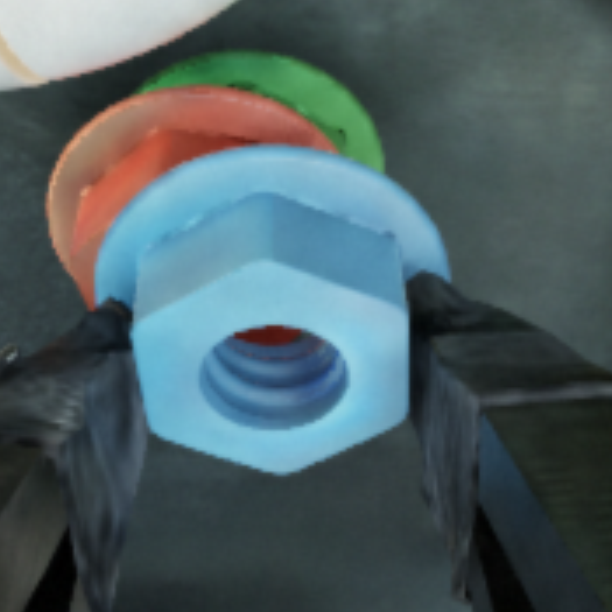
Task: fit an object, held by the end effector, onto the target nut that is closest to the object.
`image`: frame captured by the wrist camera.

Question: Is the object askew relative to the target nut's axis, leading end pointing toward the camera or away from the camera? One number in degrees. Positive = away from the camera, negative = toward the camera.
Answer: 1

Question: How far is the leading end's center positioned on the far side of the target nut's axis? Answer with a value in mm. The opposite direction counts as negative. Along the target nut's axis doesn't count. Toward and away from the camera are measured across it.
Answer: -3

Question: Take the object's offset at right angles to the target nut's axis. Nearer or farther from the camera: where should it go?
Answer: farther
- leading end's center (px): [272, 287]
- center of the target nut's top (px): [199, 291]
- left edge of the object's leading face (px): [95, 281]
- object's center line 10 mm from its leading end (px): [273, 356]
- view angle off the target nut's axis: 40°
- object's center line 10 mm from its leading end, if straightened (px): [274, 357]
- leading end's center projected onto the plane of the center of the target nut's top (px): [271, 271]
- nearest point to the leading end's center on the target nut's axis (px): [198, 308]
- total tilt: 1°
